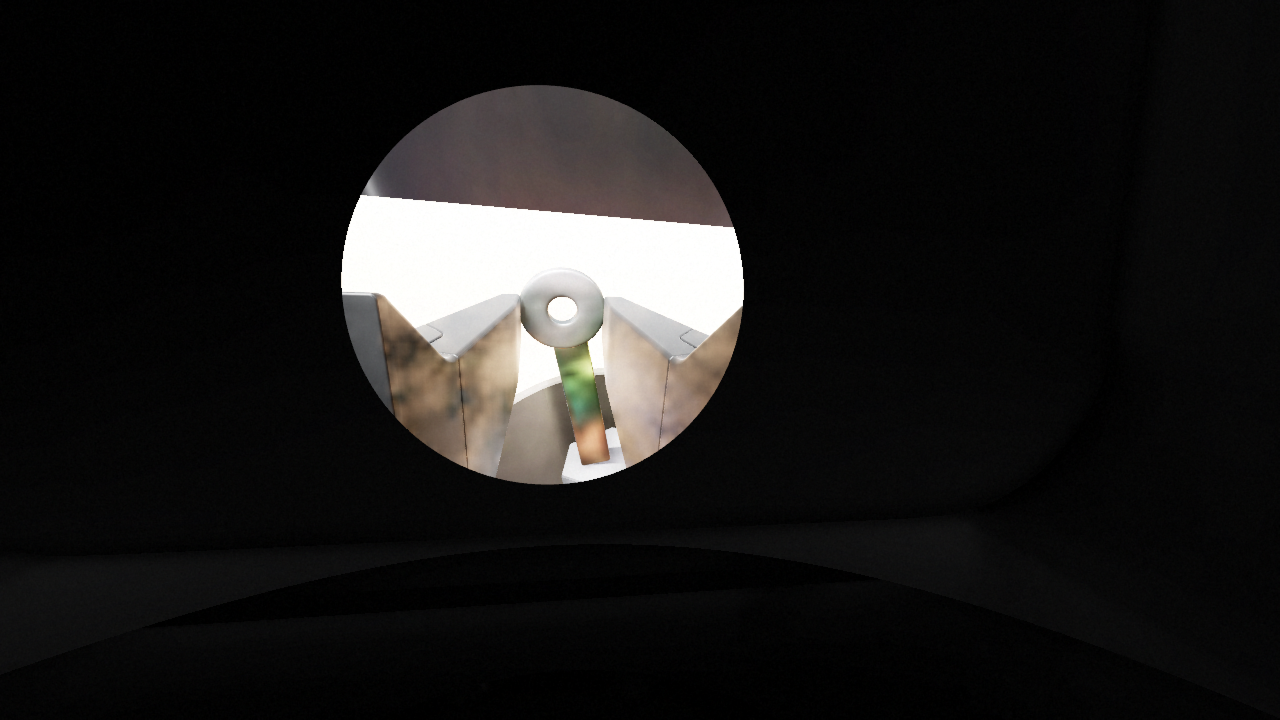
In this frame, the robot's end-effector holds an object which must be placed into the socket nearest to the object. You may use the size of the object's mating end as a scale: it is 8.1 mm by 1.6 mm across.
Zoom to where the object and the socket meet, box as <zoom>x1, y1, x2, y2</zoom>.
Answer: <zoom>520, 350, 680, 510</zoom>
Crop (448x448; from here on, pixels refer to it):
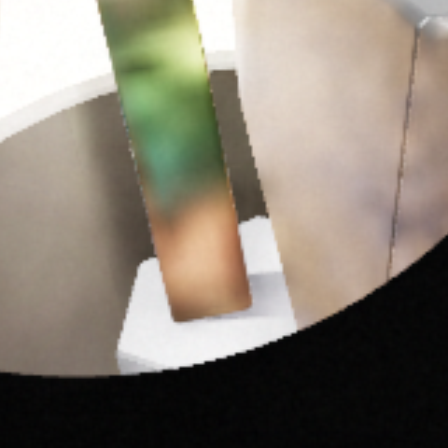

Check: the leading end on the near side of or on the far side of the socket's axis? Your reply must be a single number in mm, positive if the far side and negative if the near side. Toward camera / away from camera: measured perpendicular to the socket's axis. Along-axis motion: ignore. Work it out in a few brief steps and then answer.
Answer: Leading end at (213, 315), socket at (247, 295)
Gap along the axis ≈ 0.5 mm
Pushed straight in, it lands at (214, 319)
Its miss has a component of 16.4 px to the near side
Scale that way ≈ 6.18 px/mm
Offset = 16.4 / 6.18 = 2.7 mm
Final answer: -2.7

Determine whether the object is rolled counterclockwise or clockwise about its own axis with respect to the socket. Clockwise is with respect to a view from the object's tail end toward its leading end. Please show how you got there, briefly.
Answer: Across its leading end, its midline runs from (172, 323) to (254, 307)
Matched to the socket, that would run from (173, 318) to (254, 312)
So it's rolled about 10° counterclockwise
Final answer: Counterclockwise

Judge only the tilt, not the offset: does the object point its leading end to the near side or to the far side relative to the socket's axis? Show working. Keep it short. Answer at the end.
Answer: If it were straight, the object would be seen about 53° from end-on
It's seen about 50° from end-on
Its tail end leans 53 - 50 = 3° to the near side, so its leading end points to the far side
Final answer: Far side

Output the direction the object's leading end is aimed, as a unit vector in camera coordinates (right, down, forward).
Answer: [0.13, 0.86, 0.49]

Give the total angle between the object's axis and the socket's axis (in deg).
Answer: 3
